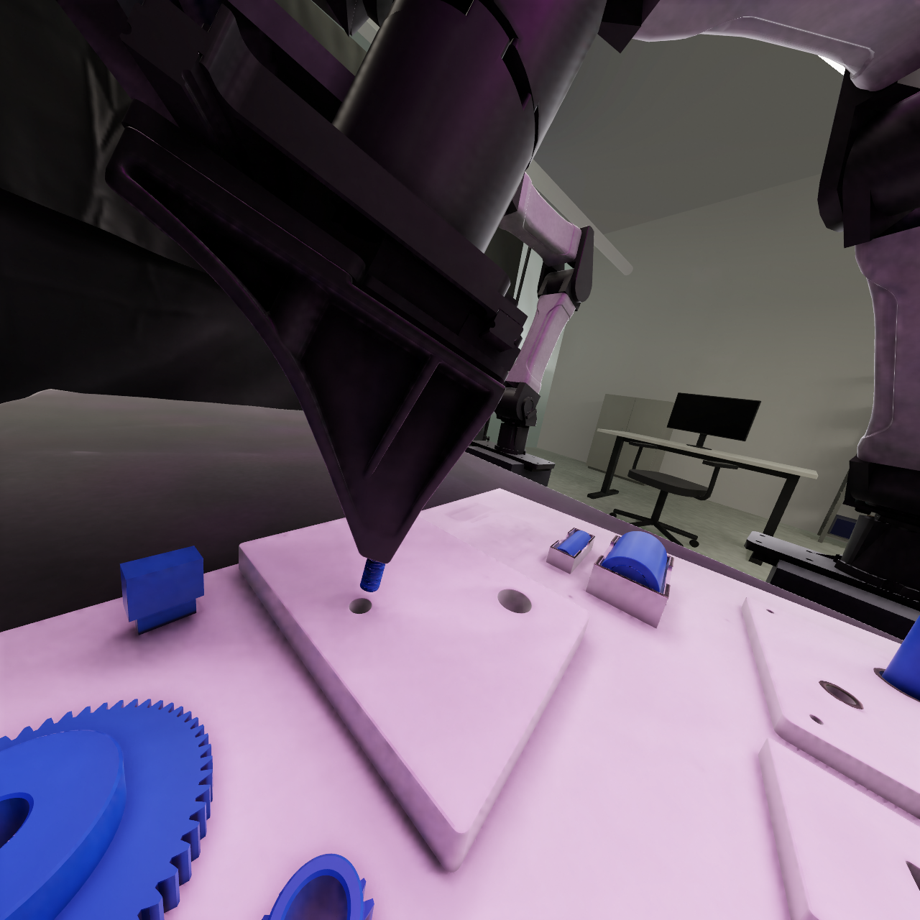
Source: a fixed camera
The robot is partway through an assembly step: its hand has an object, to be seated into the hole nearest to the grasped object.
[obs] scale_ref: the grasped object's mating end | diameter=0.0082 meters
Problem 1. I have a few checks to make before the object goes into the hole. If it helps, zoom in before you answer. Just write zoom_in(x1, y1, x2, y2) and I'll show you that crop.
zoom_in(330, 550, 430, 650)
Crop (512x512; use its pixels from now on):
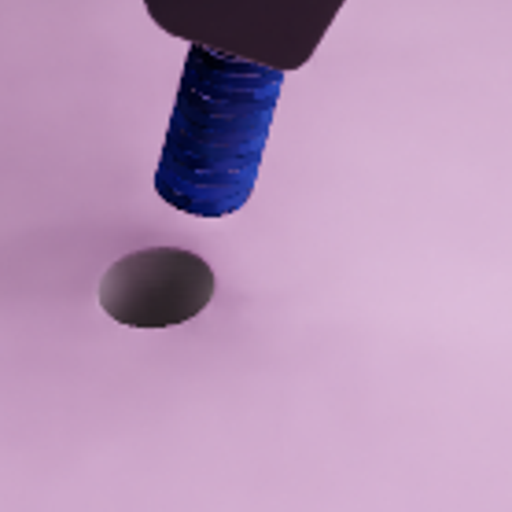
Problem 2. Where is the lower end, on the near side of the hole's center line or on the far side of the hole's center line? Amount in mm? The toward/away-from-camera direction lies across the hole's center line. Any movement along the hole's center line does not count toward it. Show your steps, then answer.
Lower end at [202, 188], hole at [157, 284]
Gap along the axis ≈ 8.1 mm
Pushed straight in, it lands at [192, 271]
Its miss has a component of 13.2 px to the far side
Scale that way ≈ 8.59 px/mm
Offset = 13.2 / 8.59 = 1.5 mm
Answer: far side, 1.5 mm
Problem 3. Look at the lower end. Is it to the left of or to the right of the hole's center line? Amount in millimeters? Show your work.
Lower end at [202, 188], hole at [157, 284]
Gap along the axis ≈ 8.1 mm
Pushed straight in, it lands at [192, 271]
Its miss has a component of 34.1 px right
Scale that way ≈ 12.41 px/mm
Offset = 34.1 / 12.41 = 2.7 mm
Answer: right, 2.7 mm
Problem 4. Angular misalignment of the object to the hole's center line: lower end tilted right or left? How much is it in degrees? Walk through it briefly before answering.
Lower end at [202, 188]
10 mm back along its center line: [231, 83]
If it were straight, that would be at [215, 83]
The difference has a component of 16.8 px right
At about 12.59 px/mm, that's 16.8 / 12.59 = 1.3 mm
Its tail end leans asin(1.3 / 10) = 7° that way, so its lower end points left
Answer: left, 7°
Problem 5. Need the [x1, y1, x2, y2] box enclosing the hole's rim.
[99, 246, 213, 325]
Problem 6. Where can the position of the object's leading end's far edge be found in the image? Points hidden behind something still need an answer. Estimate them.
[205, 157]
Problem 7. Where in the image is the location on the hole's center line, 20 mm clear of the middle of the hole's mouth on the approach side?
[180, 73]
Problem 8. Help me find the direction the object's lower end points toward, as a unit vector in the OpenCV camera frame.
[-0.30, 0.94, 0.18]
